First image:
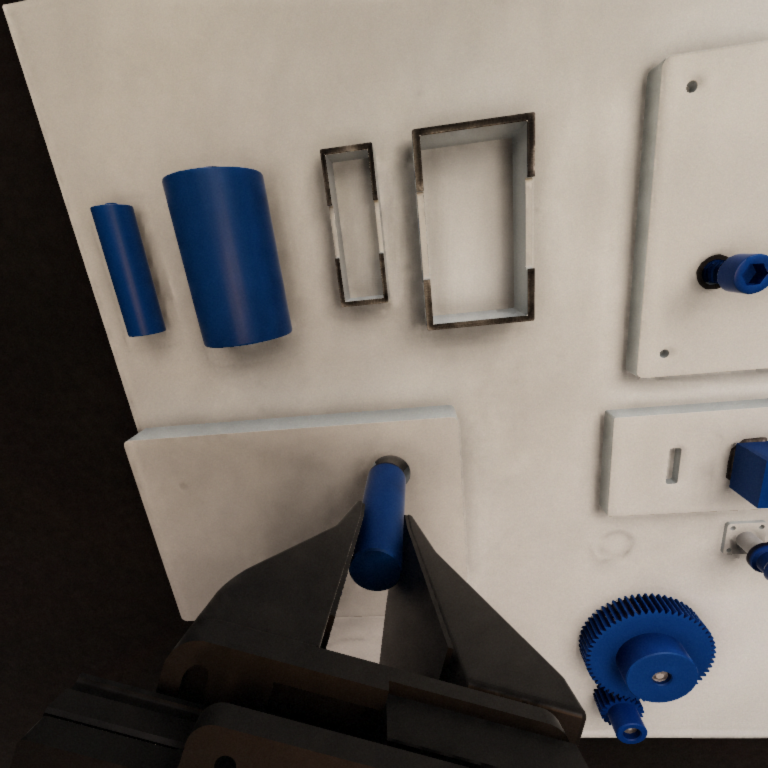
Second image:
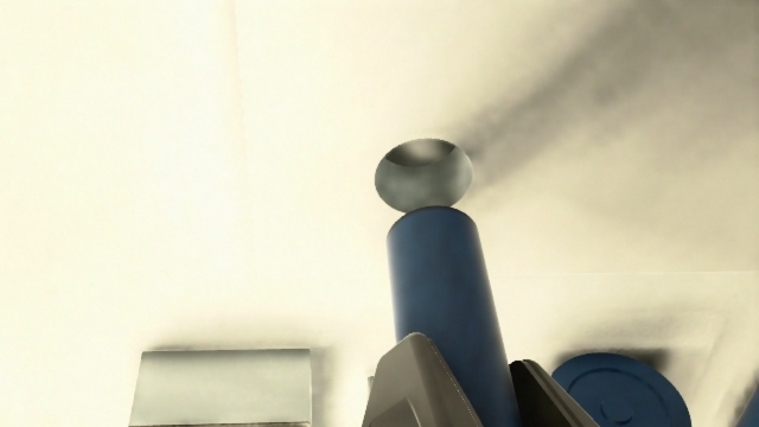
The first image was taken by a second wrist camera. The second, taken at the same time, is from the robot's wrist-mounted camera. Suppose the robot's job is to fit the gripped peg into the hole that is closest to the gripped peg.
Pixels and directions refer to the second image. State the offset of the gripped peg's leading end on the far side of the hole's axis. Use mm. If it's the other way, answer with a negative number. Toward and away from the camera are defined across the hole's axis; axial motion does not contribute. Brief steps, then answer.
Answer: The second image: leading end at (432, 239), hole at (423, 178)
The first image: leading end at (386, 478), hole at (390, 473)
Let g be the gap along the axis, d the offset away from the second image's camera, and s the offset to the right in the second image
s ≈ -0.2 mm
In the second image it looks 10.4 mm out along the axis: 0.64 g + 0.77 d = 10.4
In the first image it looks 2.4 mm out along the axis: 0.51 g - 0.8 d + 0.32 s = 2.4
Solving: g = 11.3 mm, d = 4.1 mm
=> 4.1

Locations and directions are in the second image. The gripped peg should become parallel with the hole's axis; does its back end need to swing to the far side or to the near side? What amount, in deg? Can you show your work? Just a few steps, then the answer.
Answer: Leading end at (432, 239)
20 mm back along its center line: (446, 328)
If it were straight, that would be at (445, 329)
The difference has a component of 0.7 px to the near side
At about 4.28 px/mm, that's 0.7 / 4.28 = 0.2 mm
Its back end leans asin(0.2 / 20) = 1° that way, so its leading end points to the far side
=> Far side, 1 degree
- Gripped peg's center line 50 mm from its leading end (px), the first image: (375, 570)
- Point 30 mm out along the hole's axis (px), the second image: (443, 304)
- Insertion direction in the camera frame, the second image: [-0.06, -0.66, 0.75]
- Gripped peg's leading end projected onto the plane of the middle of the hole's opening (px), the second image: (425, 195)
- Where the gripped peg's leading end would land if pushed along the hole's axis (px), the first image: (388, 465)
